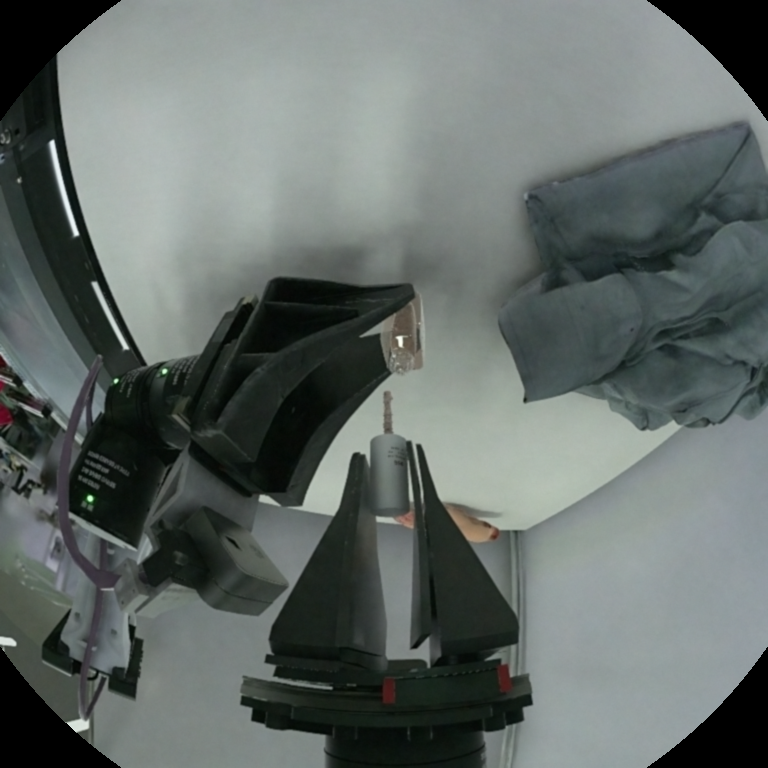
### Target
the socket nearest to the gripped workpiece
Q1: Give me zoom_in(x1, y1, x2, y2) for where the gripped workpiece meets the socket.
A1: zoom_in(330, 340, 480, 490)
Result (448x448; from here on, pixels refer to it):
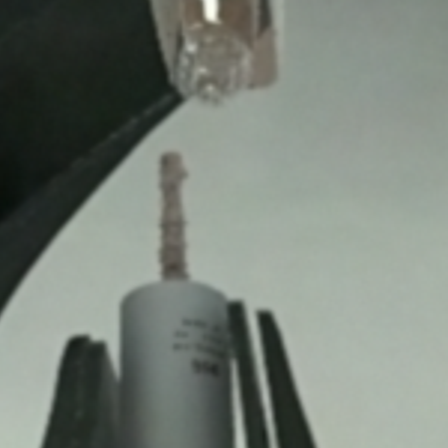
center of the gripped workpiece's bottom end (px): (171, 154)
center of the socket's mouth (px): (213, 89)
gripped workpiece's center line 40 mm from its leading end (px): (176, 408)
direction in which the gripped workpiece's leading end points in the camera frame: [-0.01, -0.79, 0.62]
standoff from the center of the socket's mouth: 15.3 mm
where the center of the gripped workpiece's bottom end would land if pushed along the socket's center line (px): (178, 78)
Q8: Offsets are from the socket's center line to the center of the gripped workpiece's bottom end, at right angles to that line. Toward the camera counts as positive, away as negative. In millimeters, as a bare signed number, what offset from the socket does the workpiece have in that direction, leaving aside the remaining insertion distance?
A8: 2.0
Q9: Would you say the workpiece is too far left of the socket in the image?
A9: Yes
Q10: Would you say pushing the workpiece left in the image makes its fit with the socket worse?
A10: Yes
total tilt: 6°
